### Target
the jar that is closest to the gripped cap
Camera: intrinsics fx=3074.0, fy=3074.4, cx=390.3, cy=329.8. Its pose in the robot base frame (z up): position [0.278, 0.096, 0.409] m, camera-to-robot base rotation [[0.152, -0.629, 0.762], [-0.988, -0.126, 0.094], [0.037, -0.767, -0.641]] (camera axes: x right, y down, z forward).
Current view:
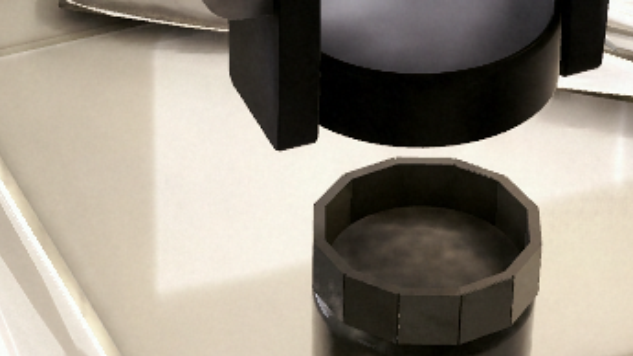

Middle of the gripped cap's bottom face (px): [418, 72]
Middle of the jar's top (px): [426, 223]
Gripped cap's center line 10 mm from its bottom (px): [418, 19]
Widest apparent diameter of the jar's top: 230 px
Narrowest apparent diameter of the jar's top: 141 px
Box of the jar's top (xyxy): [311, 154, 541, 296]
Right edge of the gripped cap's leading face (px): [559, 74]
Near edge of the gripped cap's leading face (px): [414, 149]
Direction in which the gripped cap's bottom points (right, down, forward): [0.01, 0.80, 0.60]
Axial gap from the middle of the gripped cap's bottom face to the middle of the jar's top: 33 mm
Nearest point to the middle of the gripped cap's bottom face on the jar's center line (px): [435, 62]
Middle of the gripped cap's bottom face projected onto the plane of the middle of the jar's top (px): [410, 233]
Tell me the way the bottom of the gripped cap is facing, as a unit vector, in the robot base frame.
[-0.05, -0.05, -1.00]
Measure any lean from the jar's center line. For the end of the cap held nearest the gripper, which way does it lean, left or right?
left
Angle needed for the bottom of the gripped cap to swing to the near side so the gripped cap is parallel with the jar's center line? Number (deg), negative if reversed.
-3
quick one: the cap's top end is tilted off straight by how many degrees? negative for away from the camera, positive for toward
-3°
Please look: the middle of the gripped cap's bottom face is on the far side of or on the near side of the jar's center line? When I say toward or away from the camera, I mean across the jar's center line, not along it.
Near side
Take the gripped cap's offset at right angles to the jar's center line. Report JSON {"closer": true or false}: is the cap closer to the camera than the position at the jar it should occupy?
{"closer": true}
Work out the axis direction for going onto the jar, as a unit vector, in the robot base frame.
[0.00, 0.00, -1.00]
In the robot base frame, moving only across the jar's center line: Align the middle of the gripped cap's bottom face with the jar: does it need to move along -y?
Yes
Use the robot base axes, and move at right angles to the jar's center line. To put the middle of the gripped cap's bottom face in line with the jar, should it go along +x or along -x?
+x
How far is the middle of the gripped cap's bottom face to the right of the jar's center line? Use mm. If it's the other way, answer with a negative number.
-3
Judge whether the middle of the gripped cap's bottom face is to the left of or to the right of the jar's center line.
Left
